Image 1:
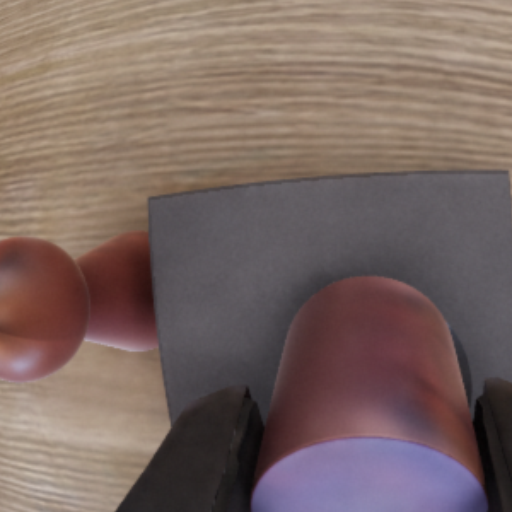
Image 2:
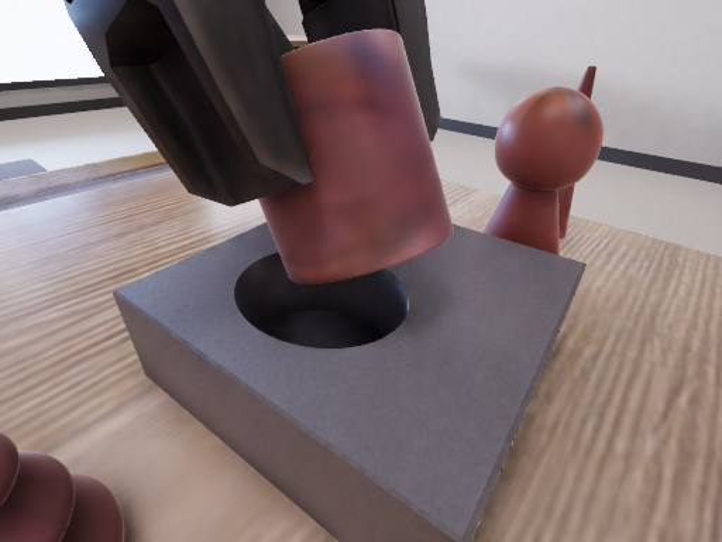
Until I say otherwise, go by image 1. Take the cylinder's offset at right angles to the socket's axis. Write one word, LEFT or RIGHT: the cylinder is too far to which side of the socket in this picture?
LEFT
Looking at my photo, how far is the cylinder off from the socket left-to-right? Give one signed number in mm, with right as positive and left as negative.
-5.5 mm
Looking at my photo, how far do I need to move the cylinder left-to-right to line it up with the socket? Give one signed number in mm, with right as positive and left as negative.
+5.5 mm
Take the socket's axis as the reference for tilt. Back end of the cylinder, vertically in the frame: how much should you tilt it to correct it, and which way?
26°, up
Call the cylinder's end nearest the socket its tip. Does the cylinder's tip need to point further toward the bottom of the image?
Yes
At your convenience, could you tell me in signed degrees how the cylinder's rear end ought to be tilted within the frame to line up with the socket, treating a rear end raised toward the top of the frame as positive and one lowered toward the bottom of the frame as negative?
+26°
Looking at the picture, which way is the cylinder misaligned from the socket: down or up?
Up
